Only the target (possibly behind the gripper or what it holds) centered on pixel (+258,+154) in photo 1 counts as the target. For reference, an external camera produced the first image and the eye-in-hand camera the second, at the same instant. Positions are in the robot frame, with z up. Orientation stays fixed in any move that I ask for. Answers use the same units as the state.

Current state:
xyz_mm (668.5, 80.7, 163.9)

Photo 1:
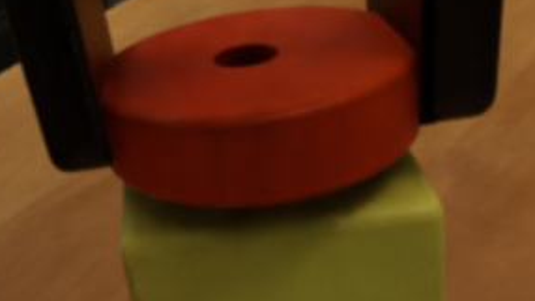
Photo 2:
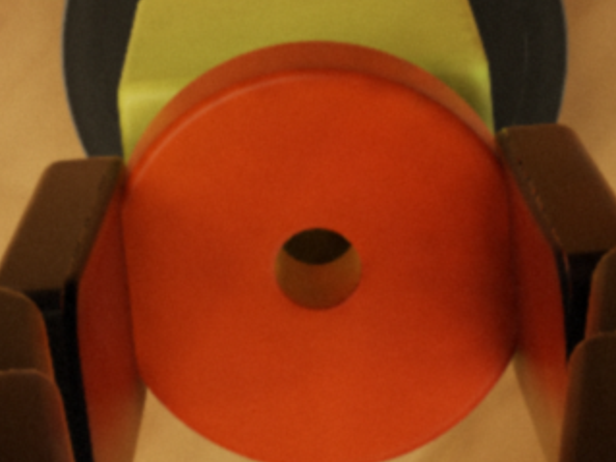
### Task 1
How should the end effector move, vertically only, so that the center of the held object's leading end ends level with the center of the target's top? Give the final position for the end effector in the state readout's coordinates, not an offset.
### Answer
(668.5, 80.7, 160.9)
